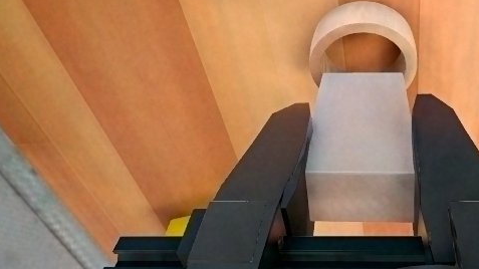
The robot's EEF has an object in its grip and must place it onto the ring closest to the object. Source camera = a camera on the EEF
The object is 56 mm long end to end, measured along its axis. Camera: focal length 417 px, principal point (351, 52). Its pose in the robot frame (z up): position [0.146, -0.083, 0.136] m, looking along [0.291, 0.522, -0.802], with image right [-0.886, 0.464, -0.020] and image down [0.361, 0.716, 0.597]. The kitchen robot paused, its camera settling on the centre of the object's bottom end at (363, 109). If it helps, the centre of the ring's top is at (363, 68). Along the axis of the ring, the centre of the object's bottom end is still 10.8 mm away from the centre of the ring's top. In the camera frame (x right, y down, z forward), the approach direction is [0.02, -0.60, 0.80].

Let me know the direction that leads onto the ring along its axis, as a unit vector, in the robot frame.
[0.00, 0.00, -1.00]
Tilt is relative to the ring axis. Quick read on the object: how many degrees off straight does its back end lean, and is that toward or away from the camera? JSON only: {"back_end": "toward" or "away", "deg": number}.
{"back_end": "toward", "deg": 16}
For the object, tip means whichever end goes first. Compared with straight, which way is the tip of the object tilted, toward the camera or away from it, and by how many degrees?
Away from the camera, 16°
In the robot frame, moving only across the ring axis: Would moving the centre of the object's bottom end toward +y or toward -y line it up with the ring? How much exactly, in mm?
-y, 9.4 mm
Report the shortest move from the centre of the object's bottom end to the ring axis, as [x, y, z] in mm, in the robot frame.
[-4.7, -9.4, 0.0]
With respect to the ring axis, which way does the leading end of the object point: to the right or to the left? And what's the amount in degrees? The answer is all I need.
Right, 1 degree
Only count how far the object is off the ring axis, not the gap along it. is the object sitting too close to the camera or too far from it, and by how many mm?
too far from the camera, 10.6 mm
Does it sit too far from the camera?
Yes.
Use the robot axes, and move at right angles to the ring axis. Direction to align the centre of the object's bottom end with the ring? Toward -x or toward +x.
-x
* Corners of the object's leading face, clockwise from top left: (322, 72), (402, 72), (401, 144), (326, 143)
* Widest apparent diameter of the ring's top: 108 px
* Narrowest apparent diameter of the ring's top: 84 px
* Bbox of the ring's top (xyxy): [309, 22, 417, 106]
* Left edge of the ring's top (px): (309, 68)
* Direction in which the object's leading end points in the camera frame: [0.04, -0.36, 0.93]
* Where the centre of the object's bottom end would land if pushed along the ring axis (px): (363, 89)
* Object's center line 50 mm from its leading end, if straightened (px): (363, 241)
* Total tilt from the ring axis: 16 degrees
